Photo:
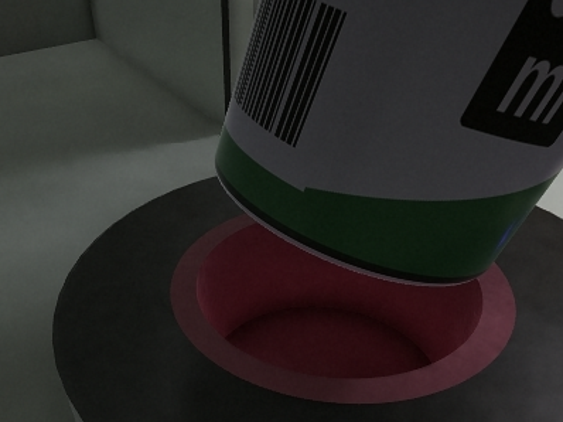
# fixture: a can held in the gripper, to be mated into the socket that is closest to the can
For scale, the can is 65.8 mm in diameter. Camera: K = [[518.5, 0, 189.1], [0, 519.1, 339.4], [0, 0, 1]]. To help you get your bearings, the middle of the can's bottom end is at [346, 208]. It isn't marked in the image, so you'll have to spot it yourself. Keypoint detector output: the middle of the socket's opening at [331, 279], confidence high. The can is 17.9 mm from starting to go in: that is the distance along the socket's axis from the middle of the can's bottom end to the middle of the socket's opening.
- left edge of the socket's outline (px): [200, 267]
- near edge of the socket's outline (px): [319, 376]
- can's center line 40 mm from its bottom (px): [440, 13]
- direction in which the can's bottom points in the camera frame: [-0.25, 0.74, 0.63]
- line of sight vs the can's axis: 70.3 degrees
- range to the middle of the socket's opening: 13.7 cm
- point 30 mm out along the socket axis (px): [345, 164]
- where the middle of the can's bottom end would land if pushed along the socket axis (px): [337, 271]
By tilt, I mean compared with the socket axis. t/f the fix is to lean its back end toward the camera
true
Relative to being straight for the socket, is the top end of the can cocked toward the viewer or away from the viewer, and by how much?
Away from the viewer, 7.4°
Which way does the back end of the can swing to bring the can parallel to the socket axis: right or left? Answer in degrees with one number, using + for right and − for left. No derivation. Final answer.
-17.9
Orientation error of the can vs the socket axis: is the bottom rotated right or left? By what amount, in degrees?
left, 17.9 degrees
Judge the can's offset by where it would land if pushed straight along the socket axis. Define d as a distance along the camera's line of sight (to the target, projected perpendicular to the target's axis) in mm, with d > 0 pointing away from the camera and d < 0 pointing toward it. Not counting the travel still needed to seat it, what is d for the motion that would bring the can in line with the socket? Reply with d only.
-3.7
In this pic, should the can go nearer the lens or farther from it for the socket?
Nearer
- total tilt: 19.3 degrees
